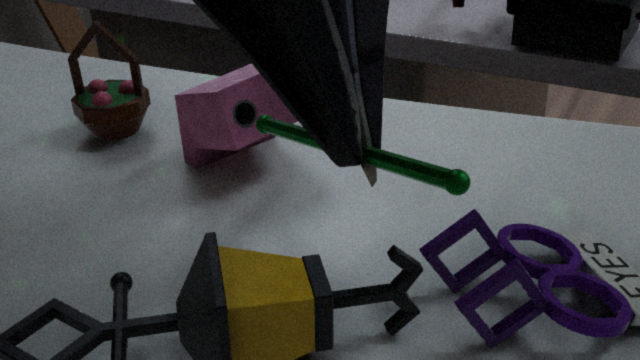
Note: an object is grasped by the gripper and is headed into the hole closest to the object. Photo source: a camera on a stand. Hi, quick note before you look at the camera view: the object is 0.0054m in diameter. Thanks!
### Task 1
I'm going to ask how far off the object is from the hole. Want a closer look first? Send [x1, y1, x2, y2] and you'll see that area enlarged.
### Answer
[220, 60, 350, 190]
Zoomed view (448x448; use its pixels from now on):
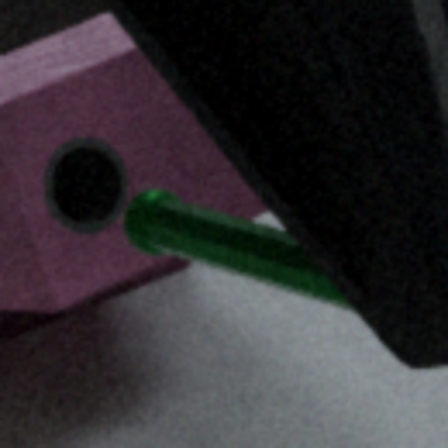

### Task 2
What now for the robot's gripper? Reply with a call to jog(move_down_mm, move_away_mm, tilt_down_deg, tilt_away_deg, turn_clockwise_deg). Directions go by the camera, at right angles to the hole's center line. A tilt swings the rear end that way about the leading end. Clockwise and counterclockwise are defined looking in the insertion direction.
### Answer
jog(-2.6, -1.1, -9, -3, 0)
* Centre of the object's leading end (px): (138, 216)
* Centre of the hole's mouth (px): (86, 185)
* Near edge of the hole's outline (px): (51, 185)
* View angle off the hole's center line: 28°
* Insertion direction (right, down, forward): [-0.56, -0.06, 0.83]
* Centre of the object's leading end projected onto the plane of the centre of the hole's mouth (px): (98, 216)
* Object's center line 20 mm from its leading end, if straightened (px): (271, 216)
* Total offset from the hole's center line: 2.8 mm
